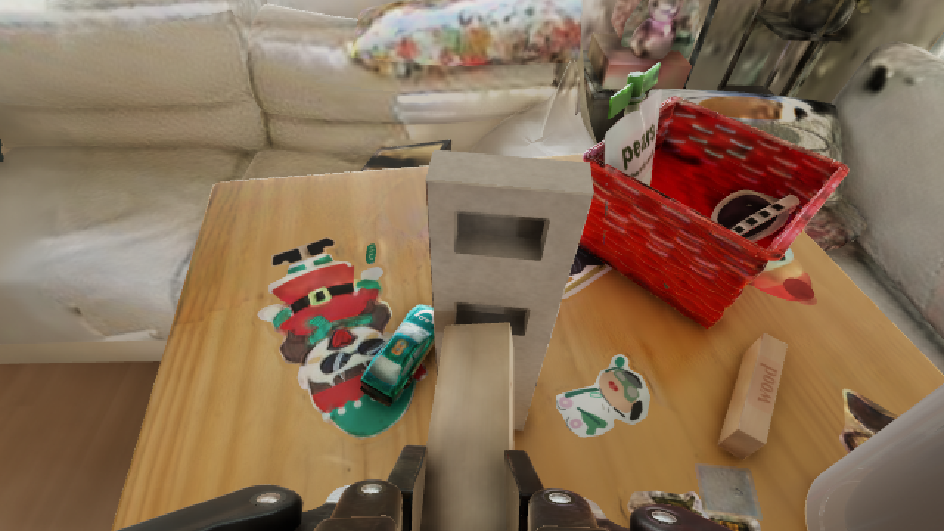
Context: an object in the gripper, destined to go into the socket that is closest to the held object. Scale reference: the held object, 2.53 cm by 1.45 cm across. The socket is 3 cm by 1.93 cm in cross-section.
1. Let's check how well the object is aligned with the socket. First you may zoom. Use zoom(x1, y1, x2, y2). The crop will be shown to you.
zoom(320, 121, 730, 531)
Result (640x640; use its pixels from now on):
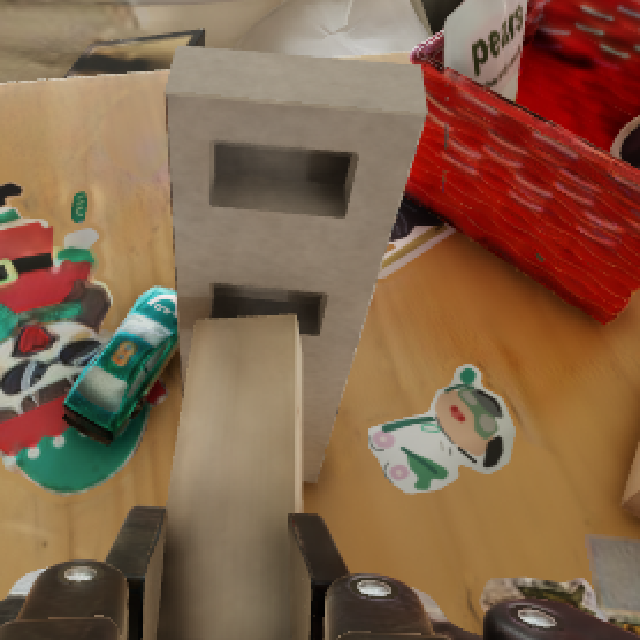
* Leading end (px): (249, 335)
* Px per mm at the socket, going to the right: 3.9
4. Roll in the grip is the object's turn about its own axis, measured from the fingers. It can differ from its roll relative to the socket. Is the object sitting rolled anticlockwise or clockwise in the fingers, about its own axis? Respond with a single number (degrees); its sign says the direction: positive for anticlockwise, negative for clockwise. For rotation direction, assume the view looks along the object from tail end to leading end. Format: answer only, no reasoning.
11.4
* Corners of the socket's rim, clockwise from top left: (208, 282), (328, 293), (319, 336), (208, 325)
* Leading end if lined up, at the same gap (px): (263, 337)
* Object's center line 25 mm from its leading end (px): (243, 419)
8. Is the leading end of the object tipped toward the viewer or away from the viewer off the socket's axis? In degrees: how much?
9.1° away
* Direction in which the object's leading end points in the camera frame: [0.07, -0.63, 0.77]
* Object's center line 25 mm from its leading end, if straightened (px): (240, 428)
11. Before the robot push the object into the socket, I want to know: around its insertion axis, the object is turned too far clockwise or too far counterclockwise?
Too far counterclockwise
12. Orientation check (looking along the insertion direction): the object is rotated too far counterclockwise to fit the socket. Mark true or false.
True
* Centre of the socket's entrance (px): (266, 310)
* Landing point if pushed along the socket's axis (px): (251, 308)
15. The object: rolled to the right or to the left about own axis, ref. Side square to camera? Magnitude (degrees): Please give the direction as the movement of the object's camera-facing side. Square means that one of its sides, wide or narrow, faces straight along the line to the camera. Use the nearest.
11.0° left
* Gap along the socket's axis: 8.4 mm
